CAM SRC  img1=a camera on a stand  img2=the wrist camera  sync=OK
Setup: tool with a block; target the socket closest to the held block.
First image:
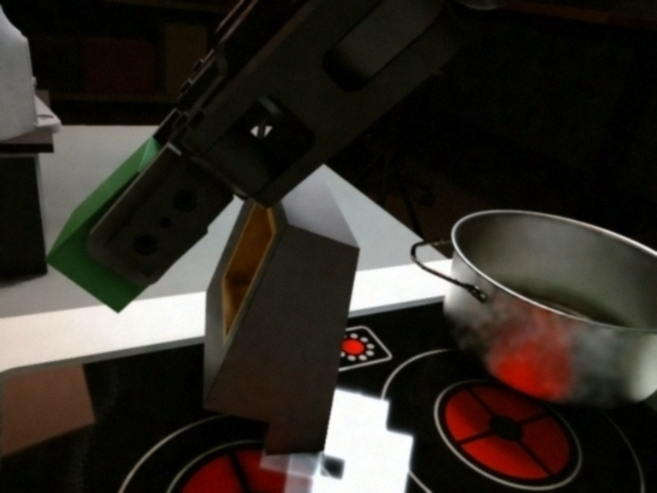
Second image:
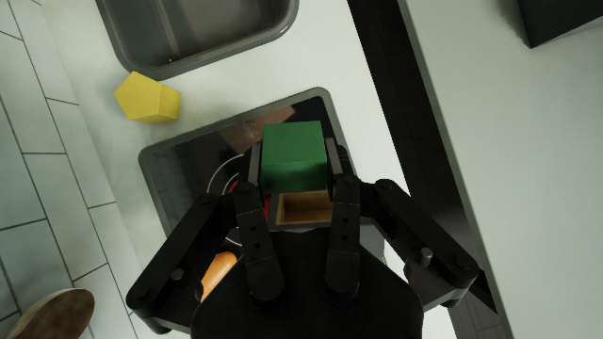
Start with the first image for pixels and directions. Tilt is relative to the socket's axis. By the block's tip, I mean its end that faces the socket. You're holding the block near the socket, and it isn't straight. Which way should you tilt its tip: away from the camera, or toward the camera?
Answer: toward

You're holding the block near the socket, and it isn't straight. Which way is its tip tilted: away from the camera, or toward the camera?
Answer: away

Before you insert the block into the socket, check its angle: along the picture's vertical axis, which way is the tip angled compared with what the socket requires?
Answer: Down

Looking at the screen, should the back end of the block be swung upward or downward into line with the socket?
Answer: downward

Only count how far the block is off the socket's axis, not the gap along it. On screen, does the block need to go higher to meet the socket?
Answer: Yes

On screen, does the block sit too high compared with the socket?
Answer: No

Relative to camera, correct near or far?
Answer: Far
